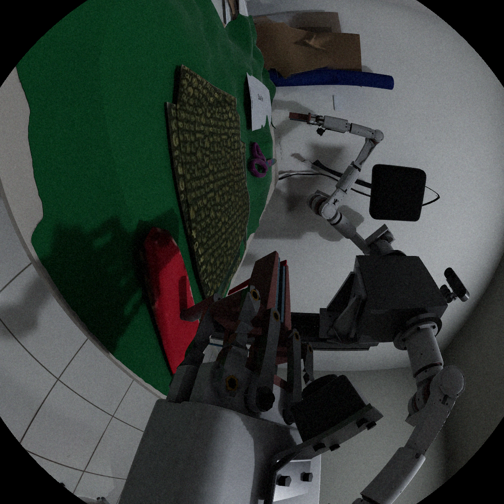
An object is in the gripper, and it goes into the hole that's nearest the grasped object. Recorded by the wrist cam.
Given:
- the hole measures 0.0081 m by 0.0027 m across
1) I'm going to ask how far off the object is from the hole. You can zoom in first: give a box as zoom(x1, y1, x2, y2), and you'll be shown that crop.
zoom(170, 230, 270, 330)
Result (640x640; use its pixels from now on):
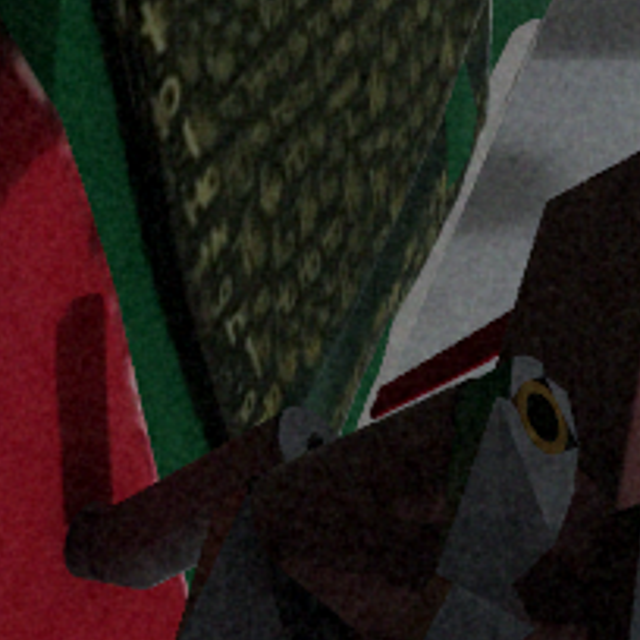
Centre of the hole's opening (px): [313, 451]
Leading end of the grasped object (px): [373, 405]
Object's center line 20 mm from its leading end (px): [481, 345]
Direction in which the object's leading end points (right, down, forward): [-0.79, 0.50, 0.34]
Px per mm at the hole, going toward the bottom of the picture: 6.9
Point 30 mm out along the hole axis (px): [473, 364]
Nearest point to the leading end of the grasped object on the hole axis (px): [366, 422]
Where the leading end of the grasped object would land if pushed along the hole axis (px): [321, 434]
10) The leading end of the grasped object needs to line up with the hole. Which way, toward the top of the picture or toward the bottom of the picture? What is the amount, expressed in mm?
Down, 2 mm
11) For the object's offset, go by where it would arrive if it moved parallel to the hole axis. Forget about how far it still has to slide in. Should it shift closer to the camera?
Yes
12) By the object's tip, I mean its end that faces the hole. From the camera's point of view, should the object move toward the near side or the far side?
Toward the near side.
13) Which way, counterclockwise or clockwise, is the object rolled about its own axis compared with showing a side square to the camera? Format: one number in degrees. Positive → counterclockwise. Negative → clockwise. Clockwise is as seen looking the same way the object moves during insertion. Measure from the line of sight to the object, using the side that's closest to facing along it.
30.4
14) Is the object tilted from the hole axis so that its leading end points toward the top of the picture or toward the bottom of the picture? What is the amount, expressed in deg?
Down, 0.2 degrees
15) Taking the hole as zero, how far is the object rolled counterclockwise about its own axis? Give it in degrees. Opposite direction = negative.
0.0
